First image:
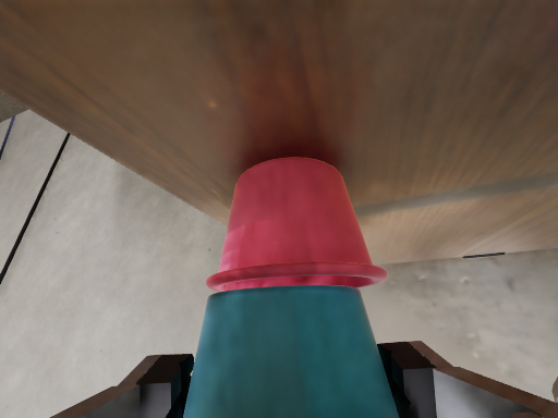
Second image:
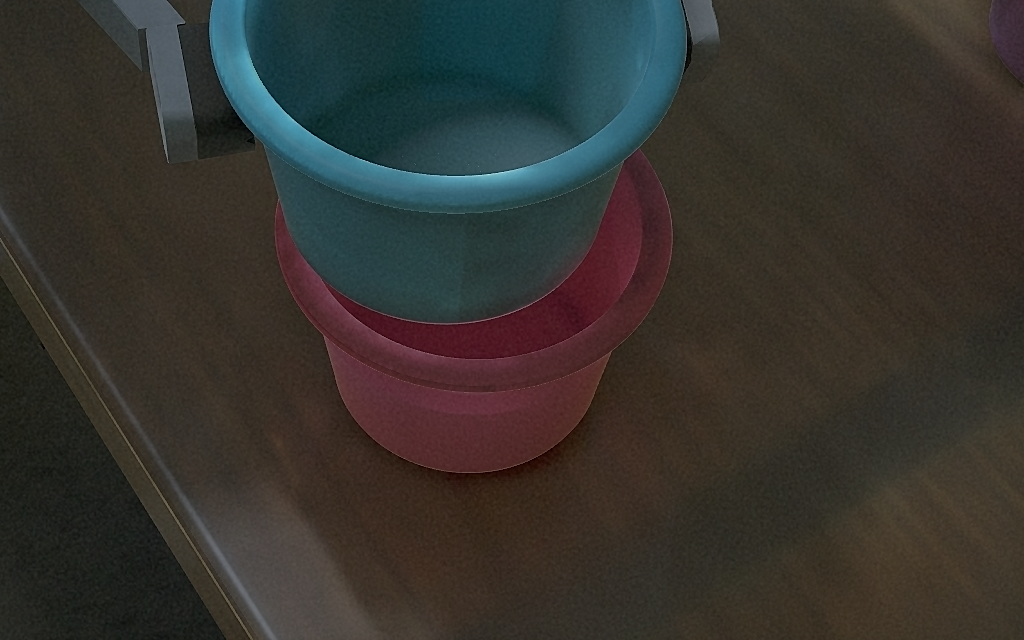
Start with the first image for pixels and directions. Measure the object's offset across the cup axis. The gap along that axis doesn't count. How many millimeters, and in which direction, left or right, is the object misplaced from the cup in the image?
4.7 mm, left
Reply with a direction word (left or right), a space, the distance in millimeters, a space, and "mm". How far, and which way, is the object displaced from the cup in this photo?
left 4.7 mm
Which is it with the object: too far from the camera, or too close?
Too close to the camera, 4.3 mm.
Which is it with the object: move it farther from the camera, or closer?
Move it farther from the camera, 4.3 mm.
